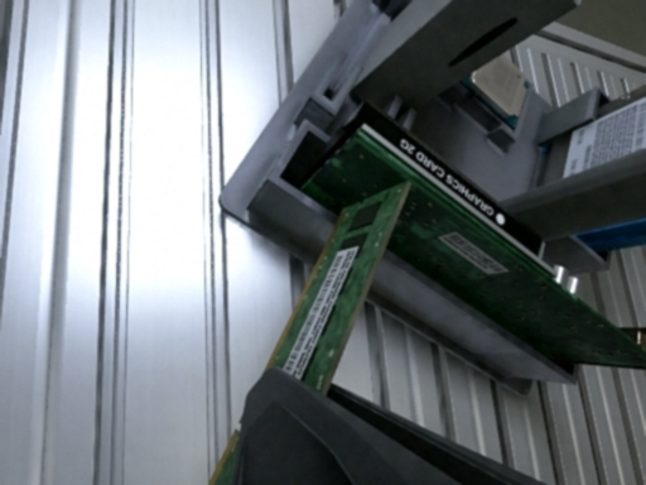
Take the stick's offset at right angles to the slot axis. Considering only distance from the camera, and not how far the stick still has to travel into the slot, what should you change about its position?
Move it farther from the camera
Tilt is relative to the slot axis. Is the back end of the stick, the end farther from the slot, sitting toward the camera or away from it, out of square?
Toward the camera
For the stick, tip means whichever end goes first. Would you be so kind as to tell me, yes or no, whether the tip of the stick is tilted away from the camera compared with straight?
Yes
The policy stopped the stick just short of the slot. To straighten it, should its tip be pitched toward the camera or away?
Its tip should be pitched toward the camera.
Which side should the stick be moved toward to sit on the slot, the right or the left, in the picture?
right
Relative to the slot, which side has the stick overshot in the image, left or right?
Left
